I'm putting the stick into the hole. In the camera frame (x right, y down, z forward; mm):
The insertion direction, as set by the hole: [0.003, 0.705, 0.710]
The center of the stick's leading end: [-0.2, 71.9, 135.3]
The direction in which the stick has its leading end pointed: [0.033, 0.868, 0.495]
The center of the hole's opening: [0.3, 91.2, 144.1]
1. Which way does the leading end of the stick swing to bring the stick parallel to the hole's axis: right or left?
Left
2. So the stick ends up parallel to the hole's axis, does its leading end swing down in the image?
No
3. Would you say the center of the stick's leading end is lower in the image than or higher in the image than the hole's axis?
Higher
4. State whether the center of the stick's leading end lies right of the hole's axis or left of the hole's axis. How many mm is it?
Left, 0.4 mm
